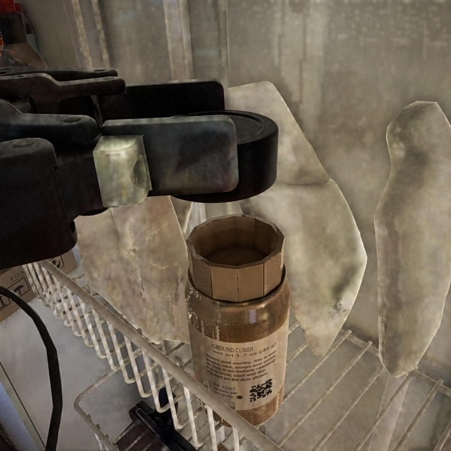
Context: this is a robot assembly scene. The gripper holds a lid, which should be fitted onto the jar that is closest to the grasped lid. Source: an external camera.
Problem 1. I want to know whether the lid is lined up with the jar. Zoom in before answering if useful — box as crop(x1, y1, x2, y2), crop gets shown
crop(70, 100, 300, 330)
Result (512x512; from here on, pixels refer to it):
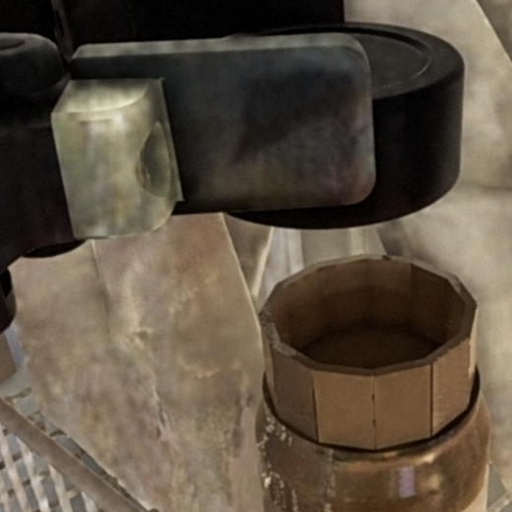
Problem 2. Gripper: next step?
Shift the lid 6.2 mm right and 3.0 mm towards the camera. Then guide it straight on.
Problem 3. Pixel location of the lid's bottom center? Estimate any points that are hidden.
(326, 167)
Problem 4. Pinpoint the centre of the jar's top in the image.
(368, 307)
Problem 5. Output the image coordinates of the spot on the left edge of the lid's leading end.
(191, 173)
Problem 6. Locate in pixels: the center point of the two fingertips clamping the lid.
(366, 60)
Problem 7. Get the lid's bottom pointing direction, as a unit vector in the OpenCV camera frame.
[0.03, 0.86, 0.52]
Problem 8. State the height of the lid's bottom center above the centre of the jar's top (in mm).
26.4
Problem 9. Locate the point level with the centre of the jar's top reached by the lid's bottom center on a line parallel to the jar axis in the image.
(333, 300)
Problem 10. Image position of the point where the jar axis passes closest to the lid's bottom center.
(363, 174)
